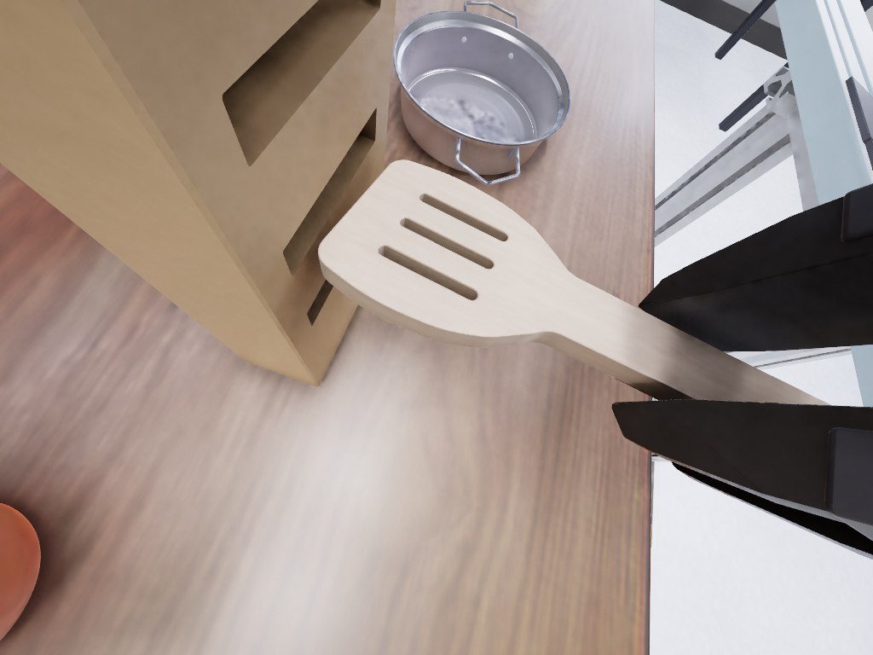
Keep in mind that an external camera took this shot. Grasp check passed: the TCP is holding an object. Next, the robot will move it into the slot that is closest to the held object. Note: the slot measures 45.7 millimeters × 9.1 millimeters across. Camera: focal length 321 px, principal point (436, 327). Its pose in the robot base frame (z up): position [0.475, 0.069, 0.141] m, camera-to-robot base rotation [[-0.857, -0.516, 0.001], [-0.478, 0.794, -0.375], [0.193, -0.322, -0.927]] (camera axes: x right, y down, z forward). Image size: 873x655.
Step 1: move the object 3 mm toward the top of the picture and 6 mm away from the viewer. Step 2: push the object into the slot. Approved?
Not yet. That move goes the wrong way. Tilt the object's back end 4 degrees toward the top of the picture and 6 degrees away from the viewer, pivoting on its leading end. Turn it 3 degrees anticlockwise, as seen from its back end. Move the object 3 mm toward the top of the picture and 6 mm toward the viewer. Then guide it straight in.
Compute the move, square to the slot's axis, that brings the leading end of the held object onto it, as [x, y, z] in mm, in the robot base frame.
[-0.2, 0.9, 6.8]
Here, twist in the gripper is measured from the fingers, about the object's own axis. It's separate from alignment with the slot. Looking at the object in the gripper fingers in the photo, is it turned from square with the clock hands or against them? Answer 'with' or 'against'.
with
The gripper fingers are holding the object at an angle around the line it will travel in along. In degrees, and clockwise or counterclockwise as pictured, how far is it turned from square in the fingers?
10 degrees, clockwise
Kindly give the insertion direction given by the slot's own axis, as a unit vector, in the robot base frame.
[0.98, 0.19, 0.00]
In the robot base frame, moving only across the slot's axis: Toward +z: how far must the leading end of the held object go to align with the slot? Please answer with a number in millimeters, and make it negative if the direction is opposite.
7
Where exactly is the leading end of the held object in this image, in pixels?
(357, 209)
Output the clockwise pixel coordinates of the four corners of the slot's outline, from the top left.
(376, 106), (375, 140), (292, 277), (282, 252)
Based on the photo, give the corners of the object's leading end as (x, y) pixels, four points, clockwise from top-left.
(393, 156), (391, 179), (316, 270), (311, 251)
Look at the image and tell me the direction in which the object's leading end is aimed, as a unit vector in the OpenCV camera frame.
[-0.89, -0.45, 0.02]
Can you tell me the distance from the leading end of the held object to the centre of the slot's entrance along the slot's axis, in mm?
4
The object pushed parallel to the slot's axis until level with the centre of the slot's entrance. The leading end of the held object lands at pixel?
(341, 203)
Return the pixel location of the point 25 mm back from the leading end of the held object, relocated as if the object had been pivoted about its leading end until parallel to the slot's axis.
(451, 247)
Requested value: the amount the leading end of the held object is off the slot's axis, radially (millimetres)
7
